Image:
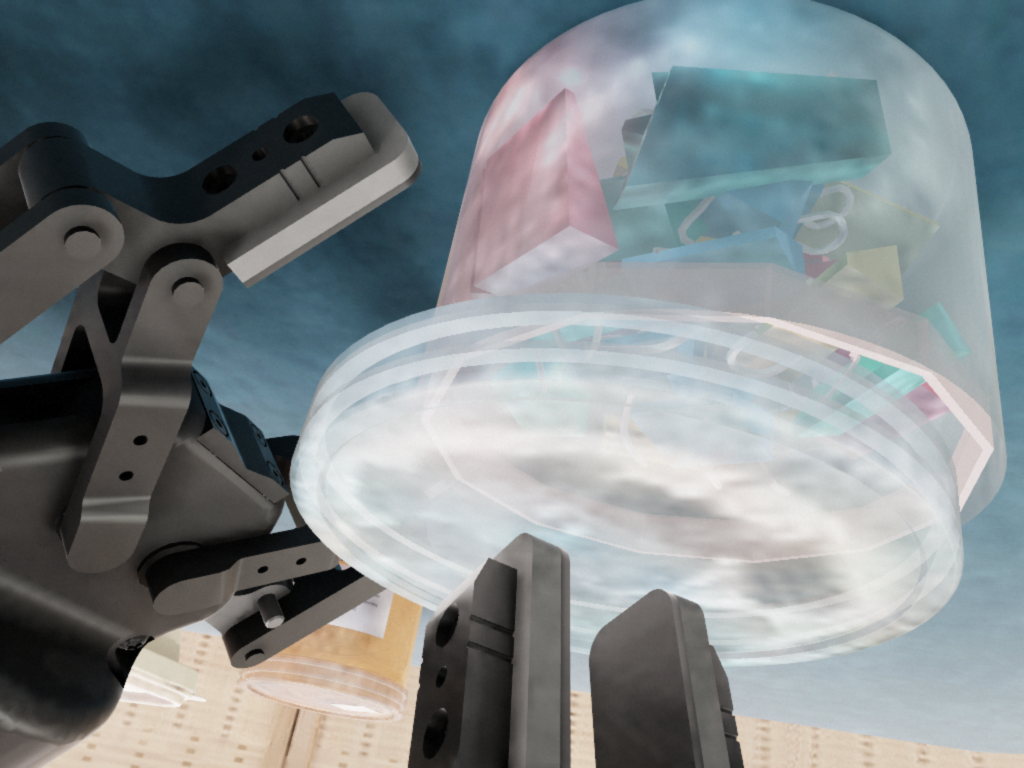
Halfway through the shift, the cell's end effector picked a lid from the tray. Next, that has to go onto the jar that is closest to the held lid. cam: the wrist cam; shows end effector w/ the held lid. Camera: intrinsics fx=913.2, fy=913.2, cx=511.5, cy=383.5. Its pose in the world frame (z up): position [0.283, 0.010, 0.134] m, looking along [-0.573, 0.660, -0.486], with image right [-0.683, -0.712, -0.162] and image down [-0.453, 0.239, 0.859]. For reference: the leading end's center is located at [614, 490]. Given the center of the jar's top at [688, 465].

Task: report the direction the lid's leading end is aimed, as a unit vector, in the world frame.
[-0.05, 0.03, -1.00]

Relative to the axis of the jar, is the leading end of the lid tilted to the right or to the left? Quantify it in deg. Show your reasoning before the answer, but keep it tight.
Leading end at [614, 490]
10 mm back along its center line: [607, 546]
If it were straight, that would be at [607, 548]
The difference has a component of 0.6 px to the left
At about 6.35 px/mm, that's 0.6 / 6.35 = 0.1 mm
Its back end leans asin(0.1 / 10) = 1° that way, so its leading end points to the right
So: right, 1 deg

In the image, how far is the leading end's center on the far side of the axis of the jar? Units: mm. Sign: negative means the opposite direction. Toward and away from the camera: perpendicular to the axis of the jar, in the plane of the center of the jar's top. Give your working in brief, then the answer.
Leading end at [614, 490], jar at [688, 465]
Gap along the axis ≈ 8.9 mm
Pushed straight on, it lands at [620, 442]
Its miss has a component of 16.3 px nearer to the camera
Scale that way ≈ 2.57 px/mm
Offset = 16.3 / 2.57 = 6.3 mm
So: -6.3

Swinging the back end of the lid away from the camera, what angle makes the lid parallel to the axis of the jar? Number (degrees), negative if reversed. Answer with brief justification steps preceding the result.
Leading end at [614, 490]
10 mm back along its center line: [607, 546]
If it were straight, that would be at [607, 548]
The difference has a component of 1.2 px nearer to the camera
At about 2.21 px/mm, that's 1.2 / 2.21 = 0.5 mm
Its back end leans asin(0.5 / 10) = 3° that way, so its leading end points further from the camera
So: 3

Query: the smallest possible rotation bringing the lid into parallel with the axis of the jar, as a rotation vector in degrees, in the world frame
[-2, -3, 0]

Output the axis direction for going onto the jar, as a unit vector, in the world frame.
[0.00, 0.00, -1.00]

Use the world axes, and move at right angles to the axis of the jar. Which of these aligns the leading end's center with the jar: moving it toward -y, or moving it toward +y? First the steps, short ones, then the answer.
Move to the right ≈ 11.8 mm, along [-0.62, -0.78, 0.00]
Move further from the camera ≈ 6.3 mm, along [-0.78, 0.62, 0.00]
y: 11.8 × -0.78 + 6.3 × 0.62 = -5.3 mm
So: -y

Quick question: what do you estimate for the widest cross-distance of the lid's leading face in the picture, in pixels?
648 px

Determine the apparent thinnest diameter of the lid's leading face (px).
303 px

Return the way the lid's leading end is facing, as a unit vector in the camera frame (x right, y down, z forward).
[0.18, -0.83, 0.53]
